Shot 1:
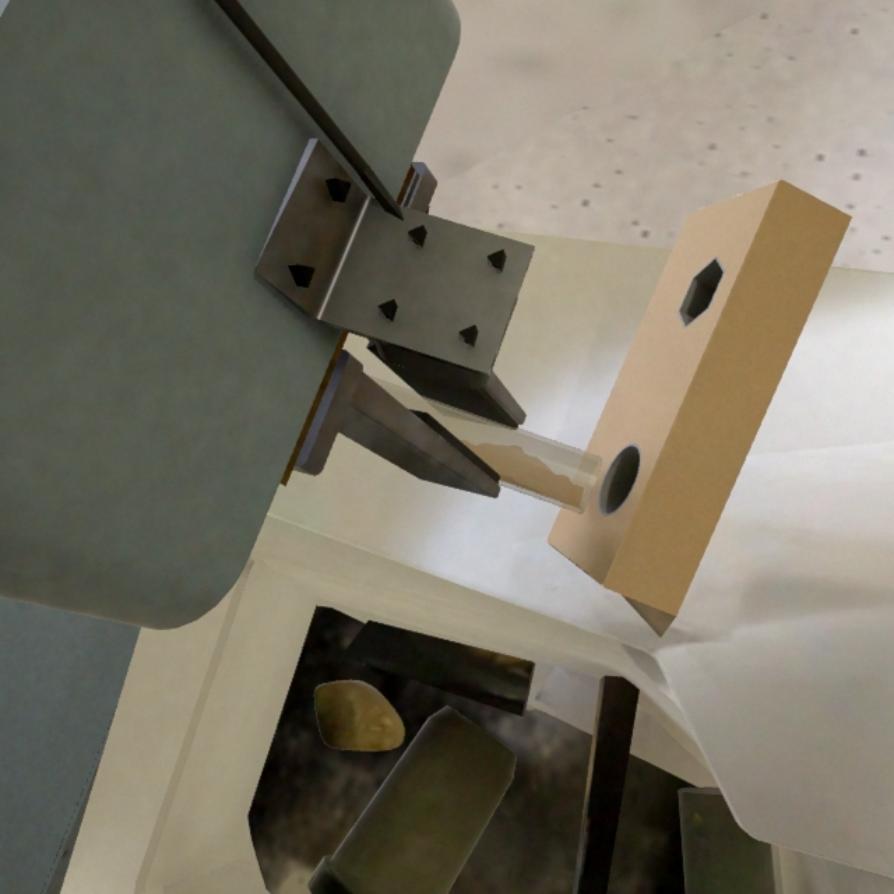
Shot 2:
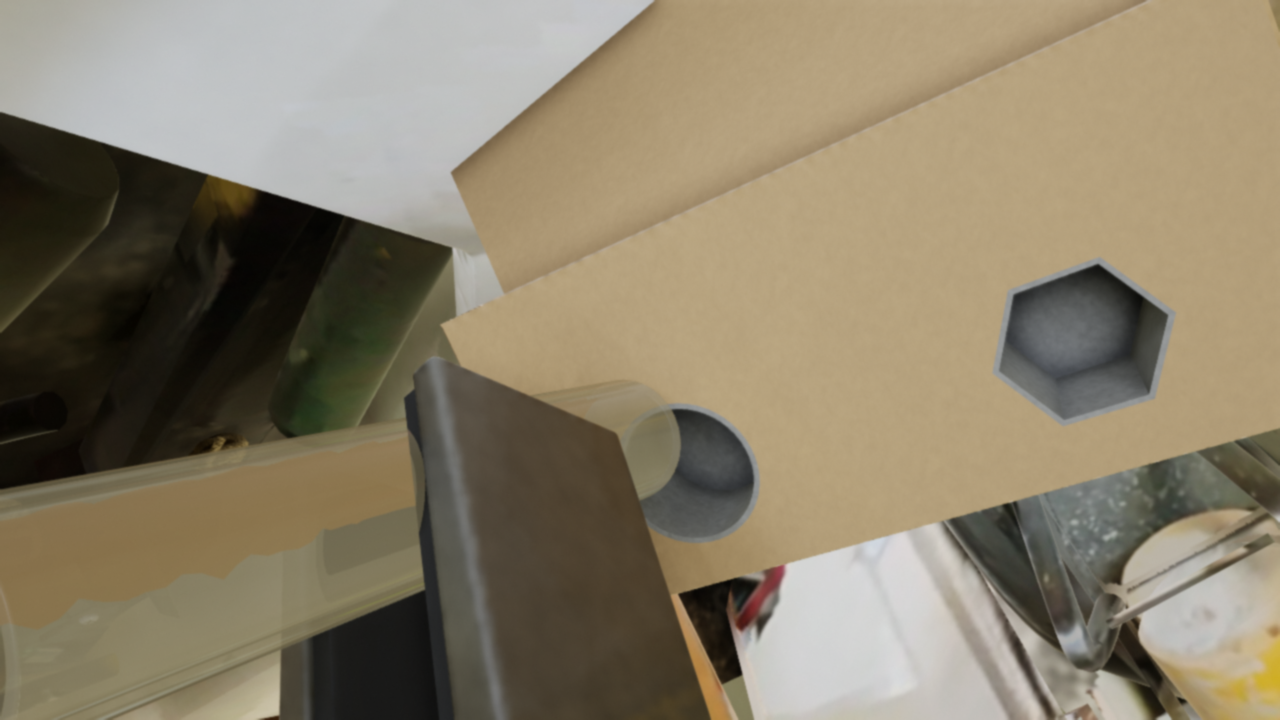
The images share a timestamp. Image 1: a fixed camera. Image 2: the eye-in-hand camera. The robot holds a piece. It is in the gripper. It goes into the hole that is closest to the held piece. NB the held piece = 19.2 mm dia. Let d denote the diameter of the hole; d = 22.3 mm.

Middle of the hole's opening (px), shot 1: (619, 479)
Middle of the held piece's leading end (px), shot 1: (591, 485)
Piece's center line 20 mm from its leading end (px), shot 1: (531, 464)
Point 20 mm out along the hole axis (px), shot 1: (561, 455)
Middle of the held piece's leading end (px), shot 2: (626, 439)
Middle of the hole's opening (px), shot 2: (685, 474)
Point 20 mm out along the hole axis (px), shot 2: (646, 528)
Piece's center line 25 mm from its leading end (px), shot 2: (539, 465)
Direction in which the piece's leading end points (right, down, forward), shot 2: [0.47, -0.07, 0.88]
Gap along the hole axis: 3.7 mm
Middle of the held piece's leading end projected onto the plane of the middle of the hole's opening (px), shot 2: (634, 431)
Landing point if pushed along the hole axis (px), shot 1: (601, 490)
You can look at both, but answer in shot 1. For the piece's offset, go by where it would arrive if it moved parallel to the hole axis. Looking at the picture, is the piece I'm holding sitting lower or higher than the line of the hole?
lower
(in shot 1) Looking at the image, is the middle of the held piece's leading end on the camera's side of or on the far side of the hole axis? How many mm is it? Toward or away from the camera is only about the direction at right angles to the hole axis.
9.5 mm to the far side
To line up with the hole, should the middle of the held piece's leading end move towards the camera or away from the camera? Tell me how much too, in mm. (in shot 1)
9.5 mm towards
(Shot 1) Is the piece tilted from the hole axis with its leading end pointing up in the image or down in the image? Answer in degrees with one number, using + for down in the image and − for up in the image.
-3.5
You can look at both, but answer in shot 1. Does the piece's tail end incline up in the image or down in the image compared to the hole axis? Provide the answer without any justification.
Down
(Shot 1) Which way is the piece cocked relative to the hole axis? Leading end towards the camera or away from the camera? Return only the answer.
Towards
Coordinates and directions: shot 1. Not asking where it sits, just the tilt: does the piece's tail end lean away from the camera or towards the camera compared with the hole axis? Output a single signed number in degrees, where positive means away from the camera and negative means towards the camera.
14.3
